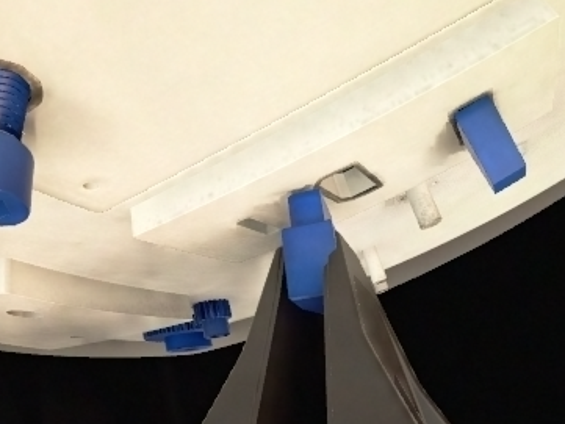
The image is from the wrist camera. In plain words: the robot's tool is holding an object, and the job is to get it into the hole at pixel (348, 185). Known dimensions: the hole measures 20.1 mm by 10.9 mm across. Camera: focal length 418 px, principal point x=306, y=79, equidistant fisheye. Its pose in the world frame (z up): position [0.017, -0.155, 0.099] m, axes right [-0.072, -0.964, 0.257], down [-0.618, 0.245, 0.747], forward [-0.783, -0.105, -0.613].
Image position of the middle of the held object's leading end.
x=310, y=206
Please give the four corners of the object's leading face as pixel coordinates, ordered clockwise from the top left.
x=285, y=195, x=319, y=188, x=331, y=216, x=302, y=222
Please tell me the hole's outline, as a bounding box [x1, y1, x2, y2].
[318, 166, 378, 199]
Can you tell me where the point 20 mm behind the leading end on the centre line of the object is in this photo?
x=321, y=281
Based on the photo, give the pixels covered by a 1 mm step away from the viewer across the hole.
1.4
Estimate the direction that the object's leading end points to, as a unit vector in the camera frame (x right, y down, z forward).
[-0.13, -0.72, 0.69]
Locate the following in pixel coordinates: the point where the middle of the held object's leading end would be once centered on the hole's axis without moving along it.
x=352, y=195
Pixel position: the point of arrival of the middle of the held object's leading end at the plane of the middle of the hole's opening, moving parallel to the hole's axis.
x=307, y=195
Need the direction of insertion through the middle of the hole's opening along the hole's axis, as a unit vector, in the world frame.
[0.00, 0.00, -1.00]
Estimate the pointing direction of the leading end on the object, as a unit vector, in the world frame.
[-0.08, -0.13, -0.99]
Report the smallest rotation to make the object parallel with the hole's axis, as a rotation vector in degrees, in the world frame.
[7, -5, 0]
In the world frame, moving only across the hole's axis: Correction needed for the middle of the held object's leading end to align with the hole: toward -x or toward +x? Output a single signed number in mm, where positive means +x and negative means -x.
-1
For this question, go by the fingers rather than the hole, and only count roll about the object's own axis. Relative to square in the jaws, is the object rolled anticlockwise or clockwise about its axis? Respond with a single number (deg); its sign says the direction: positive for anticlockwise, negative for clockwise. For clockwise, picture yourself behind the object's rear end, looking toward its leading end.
-16
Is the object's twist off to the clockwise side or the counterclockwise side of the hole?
clockwise
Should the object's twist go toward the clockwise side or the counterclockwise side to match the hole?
counterclockwise
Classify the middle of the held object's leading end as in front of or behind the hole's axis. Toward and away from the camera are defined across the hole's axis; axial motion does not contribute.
in front
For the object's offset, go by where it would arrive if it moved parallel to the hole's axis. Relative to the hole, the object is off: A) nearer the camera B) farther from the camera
A
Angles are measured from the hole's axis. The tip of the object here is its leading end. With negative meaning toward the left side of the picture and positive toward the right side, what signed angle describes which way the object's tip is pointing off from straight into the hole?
+7°
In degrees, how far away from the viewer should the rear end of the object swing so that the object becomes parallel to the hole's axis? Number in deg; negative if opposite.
6
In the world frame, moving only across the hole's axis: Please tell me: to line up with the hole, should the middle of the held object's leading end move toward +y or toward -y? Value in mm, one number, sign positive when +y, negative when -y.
-11
